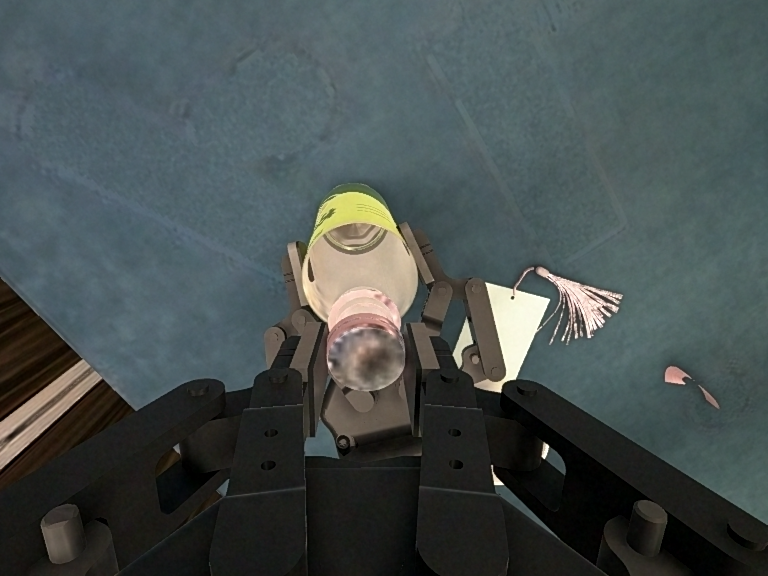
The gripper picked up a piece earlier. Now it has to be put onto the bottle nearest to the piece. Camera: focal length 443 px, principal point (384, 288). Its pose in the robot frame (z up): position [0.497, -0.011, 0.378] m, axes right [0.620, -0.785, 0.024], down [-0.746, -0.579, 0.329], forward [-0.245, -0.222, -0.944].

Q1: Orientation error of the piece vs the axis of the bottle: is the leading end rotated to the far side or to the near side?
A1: near side

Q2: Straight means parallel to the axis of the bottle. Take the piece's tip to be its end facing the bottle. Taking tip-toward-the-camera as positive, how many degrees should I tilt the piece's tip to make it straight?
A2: -5 degrees

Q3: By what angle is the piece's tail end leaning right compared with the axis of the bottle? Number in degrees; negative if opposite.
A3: 0

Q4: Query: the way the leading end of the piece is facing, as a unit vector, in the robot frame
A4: [0.07, 0.06, -1.00]

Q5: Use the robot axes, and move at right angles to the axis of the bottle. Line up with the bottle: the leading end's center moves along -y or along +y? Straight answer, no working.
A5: -y

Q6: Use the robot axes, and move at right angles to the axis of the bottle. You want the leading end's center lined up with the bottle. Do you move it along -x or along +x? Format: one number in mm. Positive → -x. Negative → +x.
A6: 3.3

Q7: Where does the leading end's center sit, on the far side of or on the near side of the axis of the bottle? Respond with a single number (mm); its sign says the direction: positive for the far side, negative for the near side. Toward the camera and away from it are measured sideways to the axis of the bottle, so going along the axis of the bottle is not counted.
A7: -3.9

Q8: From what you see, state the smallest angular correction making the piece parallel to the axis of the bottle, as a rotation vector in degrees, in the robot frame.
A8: [-3, 4, 0]

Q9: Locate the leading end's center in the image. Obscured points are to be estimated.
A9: (365, 347)

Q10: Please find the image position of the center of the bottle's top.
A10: (365, 330)

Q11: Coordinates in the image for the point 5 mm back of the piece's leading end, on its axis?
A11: (365, 354)

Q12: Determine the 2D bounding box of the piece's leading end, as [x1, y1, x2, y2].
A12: [326, 312, 404, 379]

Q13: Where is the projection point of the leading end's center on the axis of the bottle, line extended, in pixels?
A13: (364, 356)

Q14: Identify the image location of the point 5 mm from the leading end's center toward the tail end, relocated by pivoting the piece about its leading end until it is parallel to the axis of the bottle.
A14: (365, 353)

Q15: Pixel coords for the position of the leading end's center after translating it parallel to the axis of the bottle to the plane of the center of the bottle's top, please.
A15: (366, 322)
